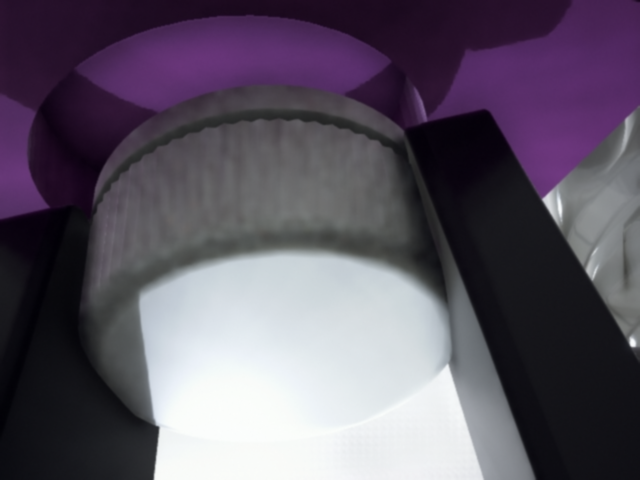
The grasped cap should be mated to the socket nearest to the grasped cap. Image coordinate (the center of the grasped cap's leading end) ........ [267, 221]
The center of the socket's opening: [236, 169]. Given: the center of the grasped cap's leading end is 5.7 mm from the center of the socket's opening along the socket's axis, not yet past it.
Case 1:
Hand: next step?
Tilt the grasped cap's tail end 3 deg right and 10 deg to the far side, pivoting on its leading end. Shift the grasped cap 2 mm left. Then guide it straight in.
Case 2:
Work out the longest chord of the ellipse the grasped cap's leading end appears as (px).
341
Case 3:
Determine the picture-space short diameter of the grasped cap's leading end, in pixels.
233
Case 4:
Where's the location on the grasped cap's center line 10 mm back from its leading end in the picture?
[274, 311]
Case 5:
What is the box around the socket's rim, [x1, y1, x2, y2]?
[27, 16, 426, 265]
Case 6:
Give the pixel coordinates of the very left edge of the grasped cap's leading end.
[98, 235]
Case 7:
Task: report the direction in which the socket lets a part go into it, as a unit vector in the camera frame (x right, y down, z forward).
[-0.15, -0.85, 0.51]
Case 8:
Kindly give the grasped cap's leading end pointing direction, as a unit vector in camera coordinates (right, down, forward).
[-0.10, -0.75, 0.65]
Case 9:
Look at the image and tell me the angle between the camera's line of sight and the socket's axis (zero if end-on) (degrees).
53
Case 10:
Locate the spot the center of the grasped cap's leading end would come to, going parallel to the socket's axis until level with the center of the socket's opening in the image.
[261, 171]
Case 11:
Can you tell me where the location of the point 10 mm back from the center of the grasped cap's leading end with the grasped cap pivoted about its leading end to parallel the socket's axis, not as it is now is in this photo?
[281, 321]
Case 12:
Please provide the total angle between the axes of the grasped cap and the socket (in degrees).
11
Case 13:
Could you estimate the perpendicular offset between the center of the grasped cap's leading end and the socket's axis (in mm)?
2
